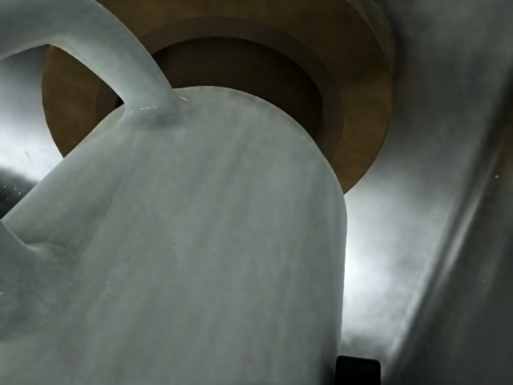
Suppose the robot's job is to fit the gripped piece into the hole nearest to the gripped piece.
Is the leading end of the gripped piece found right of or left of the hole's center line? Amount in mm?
1.3 mm right
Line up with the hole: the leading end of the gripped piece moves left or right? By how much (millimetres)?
1.3 mm left
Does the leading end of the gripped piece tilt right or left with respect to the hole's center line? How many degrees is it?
15° right
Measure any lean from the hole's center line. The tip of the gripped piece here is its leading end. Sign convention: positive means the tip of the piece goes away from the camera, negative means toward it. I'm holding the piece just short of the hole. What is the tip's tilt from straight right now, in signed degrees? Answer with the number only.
6
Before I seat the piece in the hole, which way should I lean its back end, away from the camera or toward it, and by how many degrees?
Away from the camera, by 6 degrees.
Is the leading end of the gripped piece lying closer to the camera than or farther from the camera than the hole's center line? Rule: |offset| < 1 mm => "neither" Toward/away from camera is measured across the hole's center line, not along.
Closer
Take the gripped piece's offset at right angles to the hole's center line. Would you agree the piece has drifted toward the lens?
Yes
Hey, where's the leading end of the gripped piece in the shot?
(225, 181)
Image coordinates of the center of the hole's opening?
(222, 135)
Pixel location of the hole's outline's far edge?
(221, 204)
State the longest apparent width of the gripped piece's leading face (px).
215
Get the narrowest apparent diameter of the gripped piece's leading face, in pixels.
160
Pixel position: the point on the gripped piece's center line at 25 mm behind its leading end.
(199, 239)
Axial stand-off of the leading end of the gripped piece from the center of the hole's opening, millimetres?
28.2 mm
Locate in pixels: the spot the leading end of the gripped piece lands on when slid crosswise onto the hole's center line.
(220, 192)
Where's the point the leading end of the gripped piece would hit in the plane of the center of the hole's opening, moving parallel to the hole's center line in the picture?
(225, 124)
